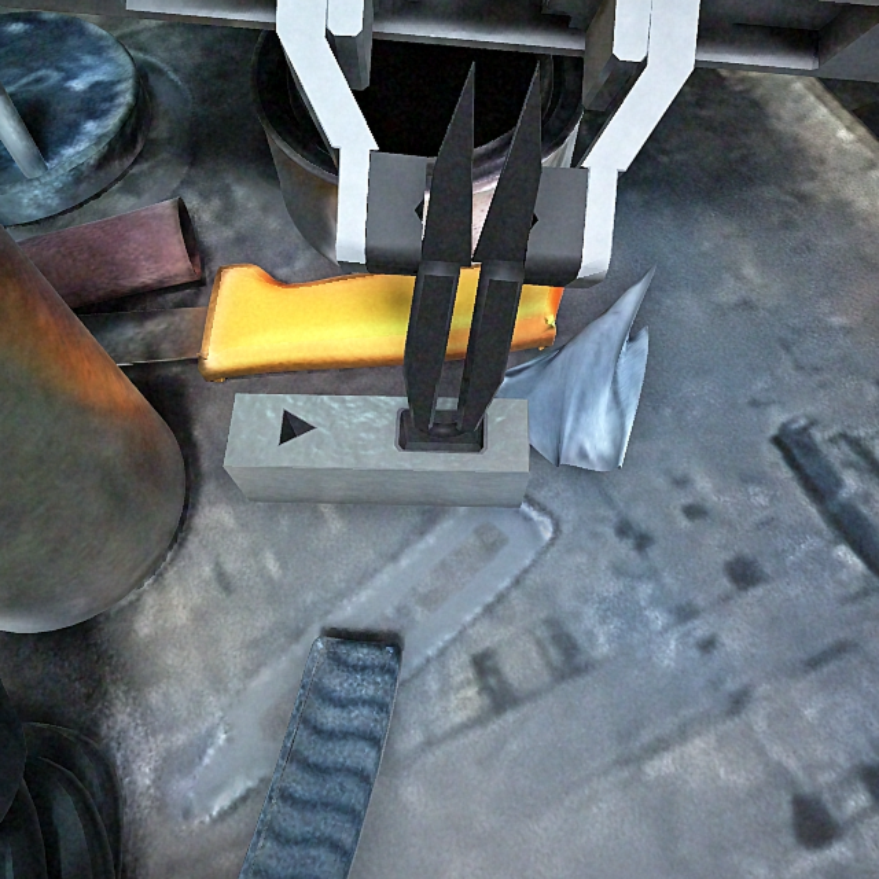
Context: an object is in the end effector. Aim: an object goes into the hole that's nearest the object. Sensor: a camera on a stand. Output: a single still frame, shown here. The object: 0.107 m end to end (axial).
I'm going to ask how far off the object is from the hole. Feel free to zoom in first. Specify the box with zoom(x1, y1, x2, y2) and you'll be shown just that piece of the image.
zoom(300, 270, 550, 520)
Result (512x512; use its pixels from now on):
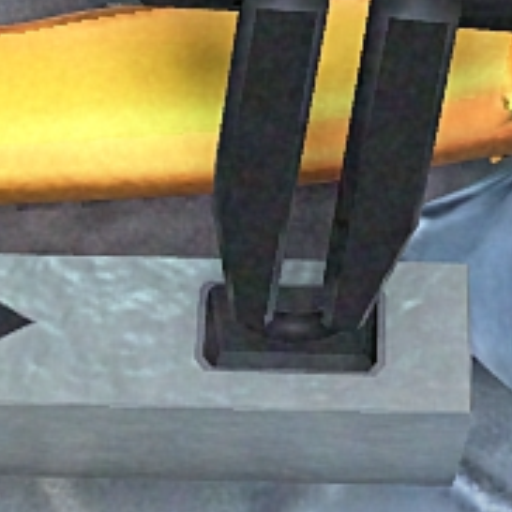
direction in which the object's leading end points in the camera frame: [-0.07, 0.42, 0.90]
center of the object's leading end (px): (292, 333)
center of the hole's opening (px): (291, 327)
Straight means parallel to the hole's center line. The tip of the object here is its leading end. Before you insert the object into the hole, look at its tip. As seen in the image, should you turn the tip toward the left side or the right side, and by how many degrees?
The right side, 5 degrees
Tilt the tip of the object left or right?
Right
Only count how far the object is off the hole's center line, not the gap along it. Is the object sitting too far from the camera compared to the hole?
No
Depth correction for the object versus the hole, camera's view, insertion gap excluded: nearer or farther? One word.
farther
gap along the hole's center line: 2.9 mm
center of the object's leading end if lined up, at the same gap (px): (291, 318)
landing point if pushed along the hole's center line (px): (292, 343)
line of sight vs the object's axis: 26 deg
